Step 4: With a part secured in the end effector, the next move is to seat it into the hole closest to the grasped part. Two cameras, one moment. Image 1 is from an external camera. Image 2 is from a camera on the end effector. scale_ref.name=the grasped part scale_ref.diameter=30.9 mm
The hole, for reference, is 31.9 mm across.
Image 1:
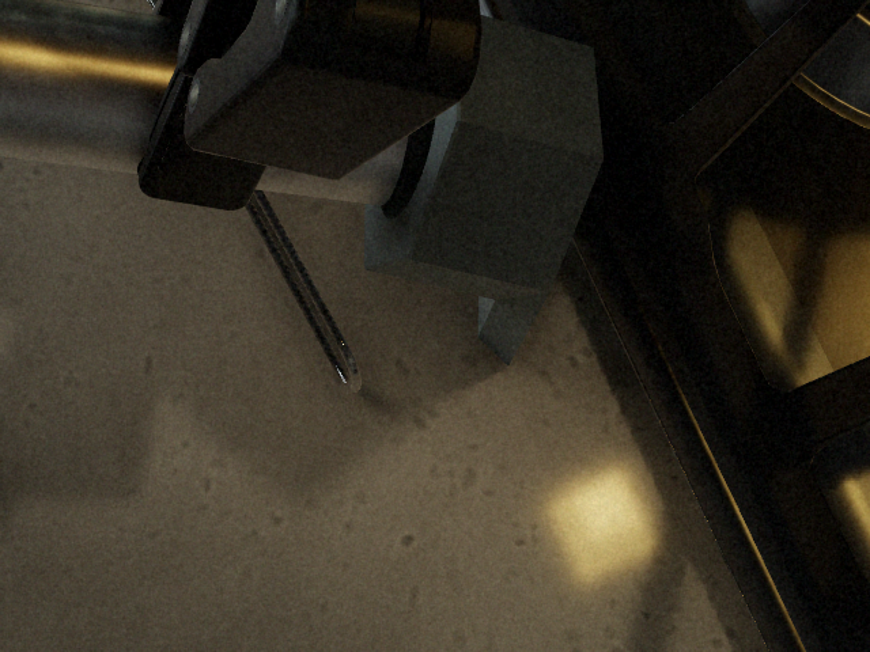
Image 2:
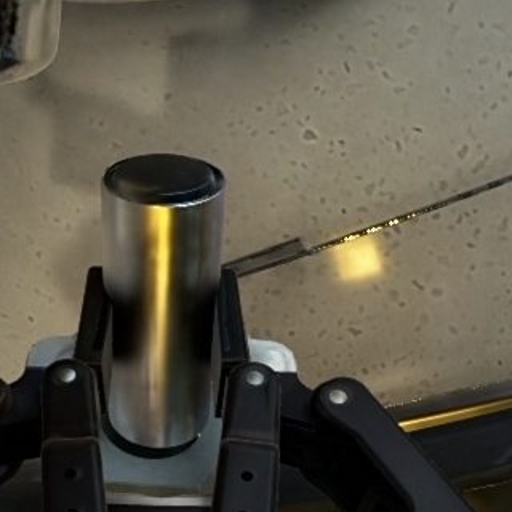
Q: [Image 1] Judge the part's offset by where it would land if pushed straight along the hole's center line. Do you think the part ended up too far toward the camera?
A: No
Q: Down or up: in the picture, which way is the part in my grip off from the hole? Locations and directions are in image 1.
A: up
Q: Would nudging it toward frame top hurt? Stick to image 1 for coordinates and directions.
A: Yes
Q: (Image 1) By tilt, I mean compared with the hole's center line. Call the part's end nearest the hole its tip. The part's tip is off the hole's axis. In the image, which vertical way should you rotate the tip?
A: Down
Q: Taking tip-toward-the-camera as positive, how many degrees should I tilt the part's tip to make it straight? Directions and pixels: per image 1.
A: -2 degrees
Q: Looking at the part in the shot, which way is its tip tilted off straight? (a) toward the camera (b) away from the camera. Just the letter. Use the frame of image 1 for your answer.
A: a
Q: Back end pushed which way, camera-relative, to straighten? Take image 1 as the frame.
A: Toward the camera.
